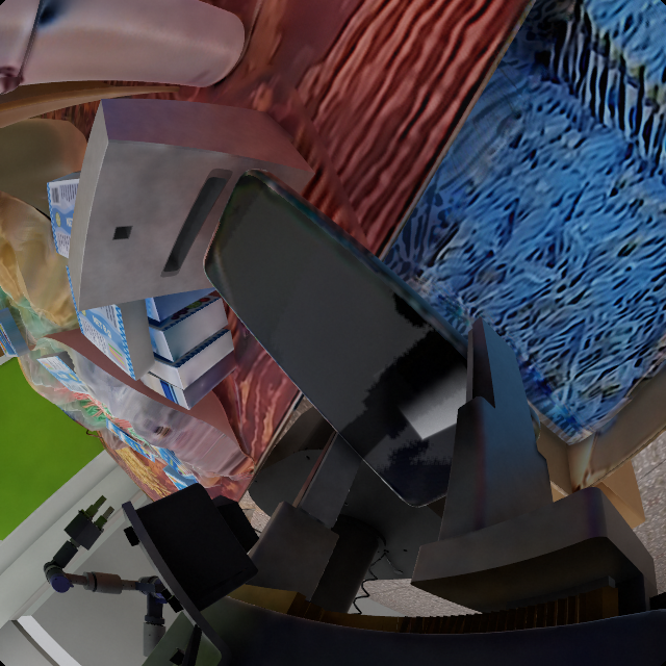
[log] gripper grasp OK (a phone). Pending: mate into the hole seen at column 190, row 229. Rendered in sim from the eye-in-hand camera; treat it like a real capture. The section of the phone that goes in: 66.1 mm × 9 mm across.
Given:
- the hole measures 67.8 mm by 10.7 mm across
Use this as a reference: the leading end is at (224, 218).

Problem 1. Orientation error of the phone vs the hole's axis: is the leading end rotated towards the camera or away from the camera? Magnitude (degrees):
2° towards

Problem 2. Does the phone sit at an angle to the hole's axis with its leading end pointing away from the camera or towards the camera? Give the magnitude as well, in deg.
2° towards

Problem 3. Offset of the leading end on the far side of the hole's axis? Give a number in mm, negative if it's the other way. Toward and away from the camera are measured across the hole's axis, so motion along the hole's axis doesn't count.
-8.2

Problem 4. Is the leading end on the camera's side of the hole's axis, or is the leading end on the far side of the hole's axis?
camera's side

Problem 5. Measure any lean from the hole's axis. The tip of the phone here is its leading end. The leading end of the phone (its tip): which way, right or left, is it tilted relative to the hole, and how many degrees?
Left, 13°

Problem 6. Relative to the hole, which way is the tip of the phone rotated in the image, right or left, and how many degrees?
Left, 13 degrees

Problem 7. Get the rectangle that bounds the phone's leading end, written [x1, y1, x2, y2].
[200, 170, 253, 262]

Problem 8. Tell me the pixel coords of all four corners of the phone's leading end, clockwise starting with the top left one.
(240, 170), (253, 170), (212, 258), (200, 262)

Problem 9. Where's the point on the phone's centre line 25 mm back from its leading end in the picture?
(256, 251)

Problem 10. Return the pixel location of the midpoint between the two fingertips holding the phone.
(409, 401)

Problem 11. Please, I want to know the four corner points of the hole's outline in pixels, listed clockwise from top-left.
(209, 176), (228, 178), (178, 270), (162, 272)

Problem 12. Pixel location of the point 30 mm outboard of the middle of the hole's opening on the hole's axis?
(212, 274)

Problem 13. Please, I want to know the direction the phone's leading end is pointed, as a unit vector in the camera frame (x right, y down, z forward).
[-0.70, -0.71, 0.08]

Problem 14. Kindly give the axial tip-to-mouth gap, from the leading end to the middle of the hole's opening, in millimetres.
10.2

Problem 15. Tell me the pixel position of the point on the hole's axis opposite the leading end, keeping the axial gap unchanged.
(197, 243)

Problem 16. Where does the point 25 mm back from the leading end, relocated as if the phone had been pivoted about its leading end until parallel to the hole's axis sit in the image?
(245, 257)

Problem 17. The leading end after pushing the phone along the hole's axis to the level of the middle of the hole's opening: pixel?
(216, 204)
